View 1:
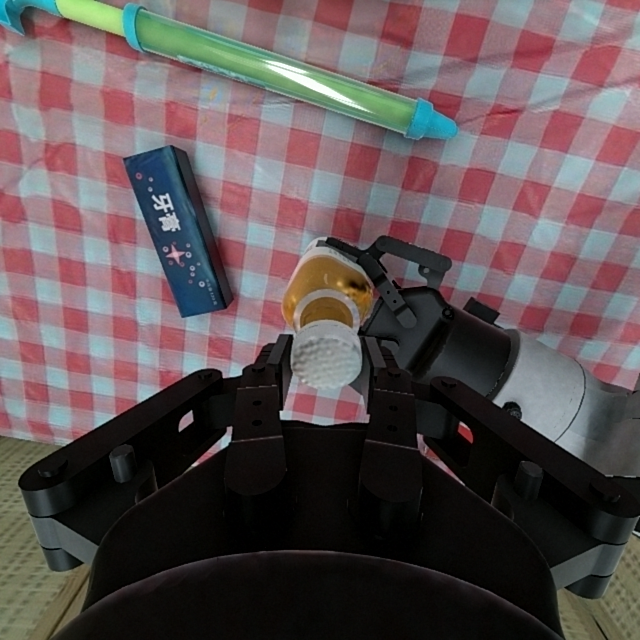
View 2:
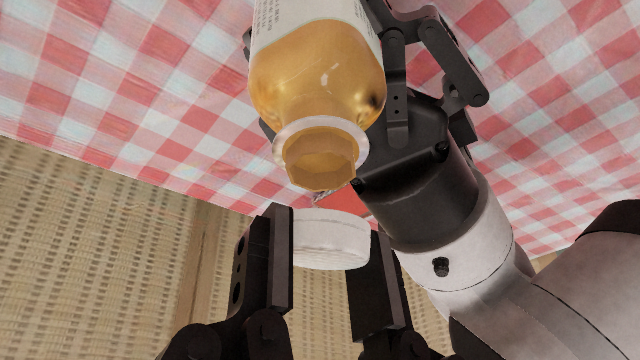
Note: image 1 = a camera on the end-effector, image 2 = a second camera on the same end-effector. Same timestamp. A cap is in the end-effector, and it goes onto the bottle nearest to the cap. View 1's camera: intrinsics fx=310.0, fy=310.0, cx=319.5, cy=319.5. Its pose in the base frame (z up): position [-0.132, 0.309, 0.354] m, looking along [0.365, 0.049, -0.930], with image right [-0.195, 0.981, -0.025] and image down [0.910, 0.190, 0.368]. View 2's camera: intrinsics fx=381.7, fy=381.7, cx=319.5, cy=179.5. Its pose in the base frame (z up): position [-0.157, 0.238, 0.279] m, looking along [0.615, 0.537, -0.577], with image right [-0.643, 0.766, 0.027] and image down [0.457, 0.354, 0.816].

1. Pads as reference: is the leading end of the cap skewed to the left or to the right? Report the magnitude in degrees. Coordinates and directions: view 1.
0.0°

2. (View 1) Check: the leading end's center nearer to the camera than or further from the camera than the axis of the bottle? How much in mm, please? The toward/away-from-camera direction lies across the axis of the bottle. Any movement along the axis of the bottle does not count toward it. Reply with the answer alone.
0.3 mm further

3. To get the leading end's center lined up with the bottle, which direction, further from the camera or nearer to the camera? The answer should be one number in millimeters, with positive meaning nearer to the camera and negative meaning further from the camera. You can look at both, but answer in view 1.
+0.3

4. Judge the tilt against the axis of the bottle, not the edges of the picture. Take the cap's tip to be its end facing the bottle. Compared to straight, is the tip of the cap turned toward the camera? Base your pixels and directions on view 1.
Yes

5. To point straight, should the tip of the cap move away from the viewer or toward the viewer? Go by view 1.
away
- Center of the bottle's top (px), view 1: (326, 329)
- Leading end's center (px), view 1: (326, 348)
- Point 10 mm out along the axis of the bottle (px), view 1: (326, 336)
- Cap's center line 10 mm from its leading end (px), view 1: (326, 360)
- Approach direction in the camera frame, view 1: [0.02, -0.37, 0.93]
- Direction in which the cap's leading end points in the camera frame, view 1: [0.04, -0.55, 0.84]
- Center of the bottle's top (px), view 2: (321, 172)
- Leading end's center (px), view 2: (323, 225)
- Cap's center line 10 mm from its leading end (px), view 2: (321, 250)
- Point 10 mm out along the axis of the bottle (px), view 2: (322, 192)
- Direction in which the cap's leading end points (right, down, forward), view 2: [0.08, -0.90, 0.43]
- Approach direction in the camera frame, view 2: [-0.03, -0.82, 0.58]
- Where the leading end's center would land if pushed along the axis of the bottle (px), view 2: (321, 173)
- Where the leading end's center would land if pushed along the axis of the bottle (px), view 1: (326, 329)
